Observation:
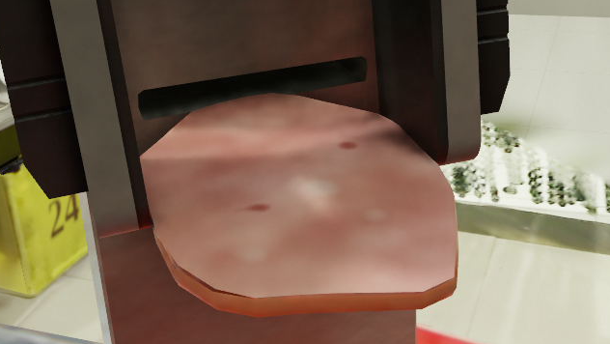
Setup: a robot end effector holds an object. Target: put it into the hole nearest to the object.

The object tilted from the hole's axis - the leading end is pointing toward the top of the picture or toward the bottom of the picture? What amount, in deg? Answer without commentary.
1° up
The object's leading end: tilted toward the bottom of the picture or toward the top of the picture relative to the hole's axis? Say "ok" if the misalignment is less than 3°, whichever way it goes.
ok
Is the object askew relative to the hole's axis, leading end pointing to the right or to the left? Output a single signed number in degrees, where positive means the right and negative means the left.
0
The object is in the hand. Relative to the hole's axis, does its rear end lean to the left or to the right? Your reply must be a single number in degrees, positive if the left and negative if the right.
0
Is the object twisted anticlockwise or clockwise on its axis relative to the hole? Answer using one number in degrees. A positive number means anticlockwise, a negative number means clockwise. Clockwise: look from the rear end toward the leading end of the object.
3
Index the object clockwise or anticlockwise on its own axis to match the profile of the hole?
Clockwise
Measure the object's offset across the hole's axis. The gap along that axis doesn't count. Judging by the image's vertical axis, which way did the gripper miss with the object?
Down
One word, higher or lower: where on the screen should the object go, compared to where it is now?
higher
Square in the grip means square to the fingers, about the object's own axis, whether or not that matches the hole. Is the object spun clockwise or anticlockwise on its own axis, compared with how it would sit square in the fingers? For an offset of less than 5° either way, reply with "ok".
ok
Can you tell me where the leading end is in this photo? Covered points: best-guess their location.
[229, 105]
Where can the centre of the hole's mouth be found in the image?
[258, 85]
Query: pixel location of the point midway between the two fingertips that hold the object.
[277, 141]
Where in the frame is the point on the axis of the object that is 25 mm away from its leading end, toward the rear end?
[273, 161]
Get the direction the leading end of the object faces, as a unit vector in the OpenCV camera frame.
[-0.36, -0.32, 0.88]
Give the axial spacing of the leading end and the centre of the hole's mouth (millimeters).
2.1
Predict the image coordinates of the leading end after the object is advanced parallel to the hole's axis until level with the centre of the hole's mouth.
[225, 101]
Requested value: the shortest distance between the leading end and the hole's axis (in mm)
6.5
